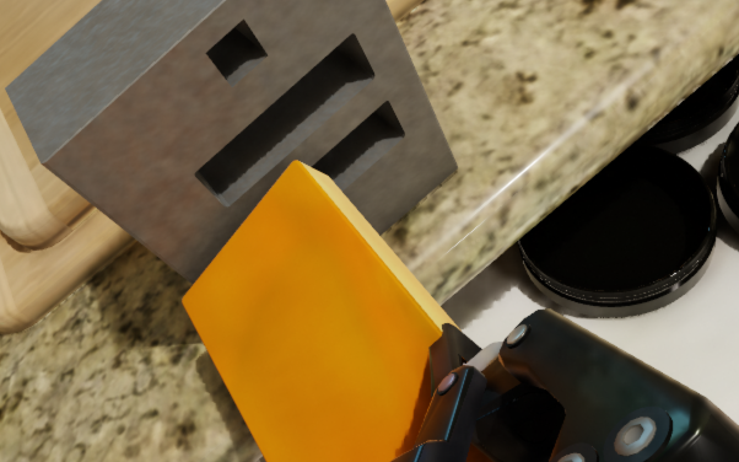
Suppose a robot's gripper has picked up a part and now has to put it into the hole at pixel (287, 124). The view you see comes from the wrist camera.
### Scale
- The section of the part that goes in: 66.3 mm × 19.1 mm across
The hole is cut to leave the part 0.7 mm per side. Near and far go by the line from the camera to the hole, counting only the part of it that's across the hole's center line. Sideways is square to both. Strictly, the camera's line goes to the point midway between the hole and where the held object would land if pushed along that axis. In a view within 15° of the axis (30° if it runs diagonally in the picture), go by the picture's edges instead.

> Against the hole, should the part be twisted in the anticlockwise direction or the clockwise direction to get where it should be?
clockwise
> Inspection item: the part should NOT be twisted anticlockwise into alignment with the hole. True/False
True
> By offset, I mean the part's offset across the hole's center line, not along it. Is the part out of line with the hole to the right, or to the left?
left
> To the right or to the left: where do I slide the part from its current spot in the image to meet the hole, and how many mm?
To the right, 34.4 mm
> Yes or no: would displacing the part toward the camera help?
Yes
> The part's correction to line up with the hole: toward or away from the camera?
Toward
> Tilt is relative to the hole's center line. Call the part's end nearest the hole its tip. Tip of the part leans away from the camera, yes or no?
No
